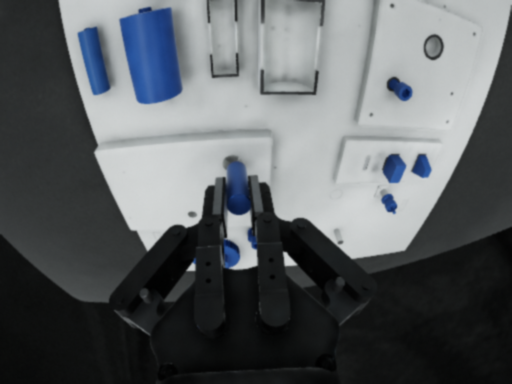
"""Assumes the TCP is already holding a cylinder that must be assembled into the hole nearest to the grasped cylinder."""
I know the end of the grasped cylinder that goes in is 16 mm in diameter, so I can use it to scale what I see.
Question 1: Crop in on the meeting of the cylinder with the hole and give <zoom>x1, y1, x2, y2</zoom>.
<zoom>170, 120, 290, 240</zoom>
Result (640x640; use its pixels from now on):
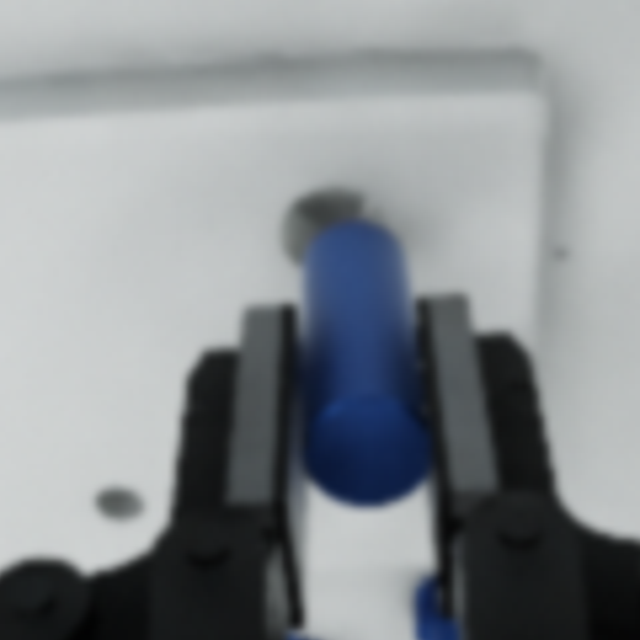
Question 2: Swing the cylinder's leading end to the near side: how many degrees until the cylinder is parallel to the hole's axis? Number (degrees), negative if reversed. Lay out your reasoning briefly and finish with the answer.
If it were straight, the cylinder would be seen about 39° from end-on
It's seen about 26° from end-on
Its rear end leans 39 - 26 = 13° to the near side, so its leading end points to the far side
=> 13
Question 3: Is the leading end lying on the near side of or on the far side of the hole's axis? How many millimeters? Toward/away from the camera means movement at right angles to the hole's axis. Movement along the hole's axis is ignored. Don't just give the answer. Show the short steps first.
Leading end at [354, 267], hole at [334, 234]
Gap along the axis ≈ 7.8 mm
Pushed straight in, it lands at [354, 235]
Its miss has a component of 1.9 px to the far side
Scale that way ≈ 5.19 px/mm
Offset = 1.9 / 5.19 = 0.4 mm
=> far side, 0.4 mm
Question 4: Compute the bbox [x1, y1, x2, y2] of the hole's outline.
[280, 189, 389, 276]
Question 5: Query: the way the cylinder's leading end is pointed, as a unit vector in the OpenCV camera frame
[-0.09, -0.52, 0.85]
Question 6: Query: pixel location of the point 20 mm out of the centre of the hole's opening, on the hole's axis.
[335, 319]
